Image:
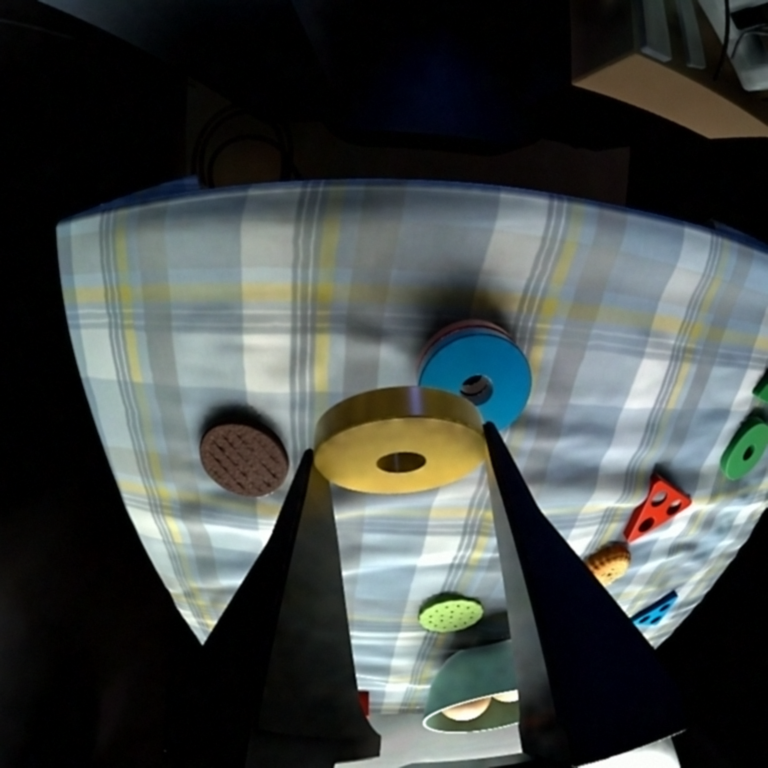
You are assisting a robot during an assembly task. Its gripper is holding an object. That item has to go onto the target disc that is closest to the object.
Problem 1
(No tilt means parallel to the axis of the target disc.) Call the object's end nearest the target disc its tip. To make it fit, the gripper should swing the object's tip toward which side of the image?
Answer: Left
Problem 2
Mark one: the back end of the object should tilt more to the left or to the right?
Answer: right
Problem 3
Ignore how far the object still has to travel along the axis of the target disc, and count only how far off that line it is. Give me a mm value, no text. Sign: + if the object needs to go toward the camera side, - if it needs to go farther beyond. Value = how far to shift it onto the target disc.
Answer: -18
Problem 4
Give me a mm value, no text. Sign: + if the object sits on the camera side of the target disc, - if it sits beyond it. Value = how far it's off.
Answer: 18
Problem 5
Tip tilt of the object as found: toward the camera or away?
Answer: As found, the tip is tilted 27.2° toward the camera.
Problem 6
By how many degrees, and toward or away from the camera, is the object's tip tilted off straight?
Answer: 27.2 degrees, toward the camera.
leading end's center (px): (399, 434)
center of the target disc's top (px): (476, 390)
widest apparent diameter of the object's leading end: 168 px
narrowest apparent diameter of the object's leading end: 84 px
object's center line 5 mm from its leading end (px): (400, 451)
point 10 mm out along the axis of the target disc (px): (482, 403)
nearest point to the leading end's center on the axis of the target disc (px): (507, 455)
